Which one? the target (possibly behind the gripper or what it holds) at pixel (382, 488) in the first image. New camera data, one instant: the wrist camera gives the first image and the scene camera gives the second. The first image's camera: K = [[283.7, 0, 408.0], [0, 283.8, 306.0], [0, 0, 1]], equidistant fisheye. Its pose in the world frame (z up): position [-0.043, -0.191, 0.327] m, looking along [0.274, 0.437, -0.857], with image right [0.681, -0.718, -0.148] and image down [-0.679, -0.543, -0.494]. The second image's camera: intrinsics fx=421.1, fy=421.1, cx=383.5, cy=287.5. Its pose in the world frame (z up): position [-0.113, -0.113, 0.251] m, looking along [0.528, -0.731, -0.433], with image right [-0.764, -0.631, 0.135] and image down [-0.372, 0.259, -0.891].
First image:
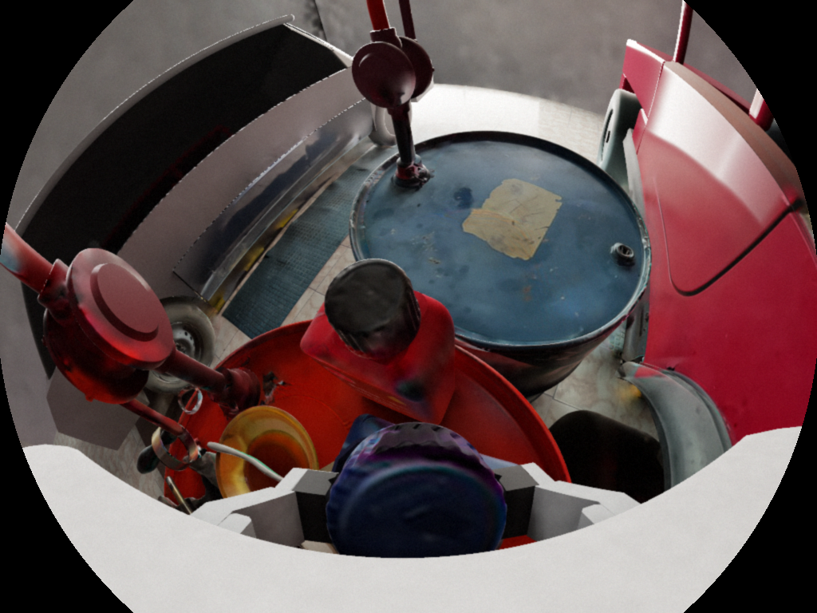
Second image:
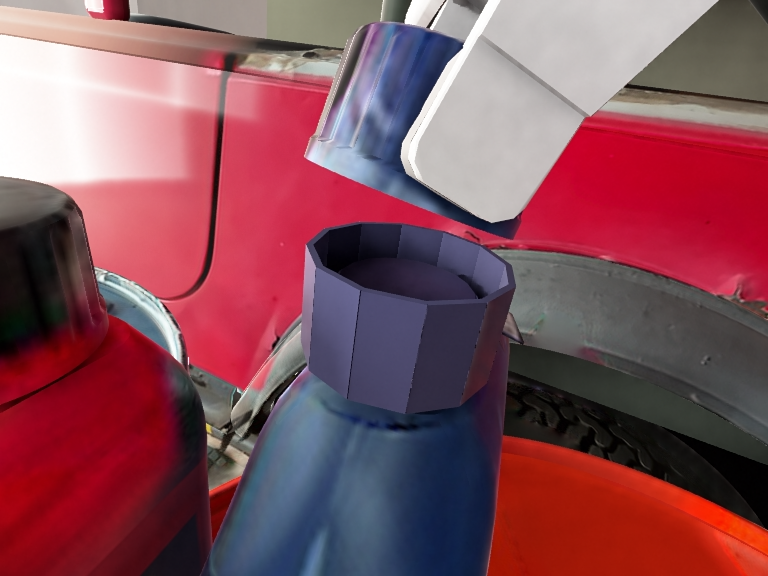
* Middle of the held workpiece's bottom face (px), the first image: (414, 491)
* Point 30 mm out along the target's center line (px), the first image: (355, 499)
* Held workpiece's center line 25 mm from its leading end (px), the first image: (417, 526)
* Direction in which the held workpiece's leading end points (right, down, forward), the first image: [0.00, 0.28, 0.96]
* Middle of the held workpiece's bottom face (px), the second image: (409, 197)
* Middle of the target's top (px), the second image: (411, 254)
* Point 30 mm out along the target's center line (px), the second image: (440, 94)
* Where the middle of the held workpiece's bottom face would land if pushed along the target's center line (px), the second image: (403, 233)
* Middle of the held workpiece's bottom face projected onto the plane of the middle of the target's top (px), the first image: (417, 488)

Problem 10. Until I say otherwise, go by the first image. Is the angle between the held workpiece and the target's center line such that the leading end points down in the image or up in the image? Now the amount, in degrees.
Up, 14°

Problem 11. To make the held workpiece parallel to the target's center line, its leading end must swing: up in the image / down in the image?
Down

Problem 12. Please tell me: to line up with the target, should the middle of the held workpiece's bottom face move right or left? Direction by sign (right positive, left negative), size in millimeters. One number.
-12.8

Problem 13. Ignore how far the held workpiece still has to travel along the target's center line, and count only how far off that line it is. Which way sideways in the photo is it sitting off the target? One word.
right

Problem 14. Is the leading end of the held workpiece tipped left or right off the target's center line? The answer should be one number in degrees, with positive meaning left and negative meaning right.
+9
